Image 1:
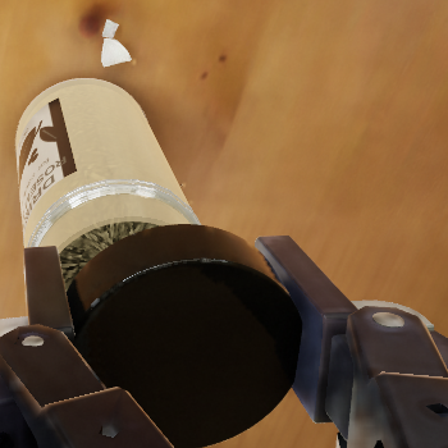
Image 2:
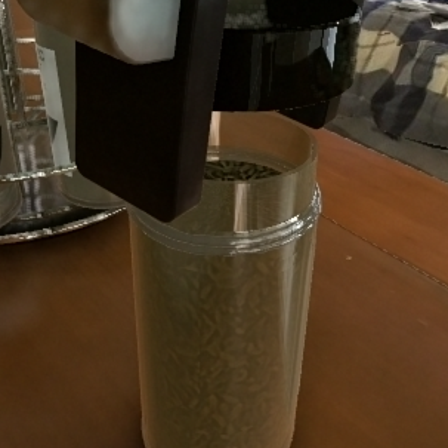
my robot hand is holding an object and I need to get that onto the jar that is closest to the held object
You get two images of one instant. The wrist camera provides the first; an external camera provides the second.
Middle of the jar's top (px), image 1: (125, 295)
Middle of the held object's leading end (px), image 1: (170, 321)
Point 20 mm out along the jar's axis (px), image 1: (141, 352)
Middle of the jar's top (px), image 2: (227, 139)
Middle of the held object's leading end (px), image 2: (235, 68)
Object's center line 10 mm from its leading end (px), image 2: (235, 14)
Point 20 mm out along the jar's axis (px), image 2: (229, 47)
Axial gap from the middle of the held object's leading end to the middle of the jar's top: 18.2 mm
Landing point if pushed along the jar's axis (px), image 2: (232, 156)
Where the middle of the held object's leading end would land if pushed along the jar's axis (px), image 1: (152, 271)
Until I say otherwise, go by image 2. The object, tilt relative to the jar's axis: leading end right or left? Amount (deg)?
1 deg right
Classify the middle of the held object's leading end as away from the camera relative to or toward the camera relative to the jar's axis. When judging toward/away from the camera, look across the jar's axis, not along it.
Toward
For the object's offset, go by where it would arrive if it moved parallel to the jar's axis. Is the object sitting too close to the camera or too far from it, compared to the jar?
Too close
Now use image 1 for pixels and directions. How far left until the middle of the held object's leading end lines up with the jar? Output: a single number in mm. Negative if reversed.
7.1
